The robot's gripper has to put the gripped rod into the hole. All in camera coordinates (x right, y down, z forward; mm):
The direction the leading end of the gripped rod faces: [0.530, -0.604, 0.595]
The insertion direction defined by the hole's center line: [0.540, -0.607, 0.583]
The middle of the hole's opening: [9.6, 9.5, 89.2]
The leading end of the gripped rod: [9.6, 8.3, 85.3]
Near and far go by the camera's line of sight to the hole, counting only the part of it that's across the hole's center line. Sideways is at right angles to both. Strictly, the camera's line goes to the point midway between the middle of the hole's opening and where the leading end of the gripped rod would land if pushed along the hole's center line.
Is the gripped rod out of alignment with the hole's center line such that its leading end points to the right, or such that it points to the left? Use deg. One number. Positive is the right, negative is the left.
0
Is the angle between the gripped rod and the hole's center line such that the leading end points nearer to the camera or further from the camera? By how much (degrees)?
further, 1°
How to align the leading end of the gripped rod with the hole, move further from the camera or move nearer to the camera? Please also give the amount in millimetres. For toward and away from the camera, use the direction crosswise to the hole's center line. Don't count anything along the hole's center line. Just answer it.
further, 3.8 mm
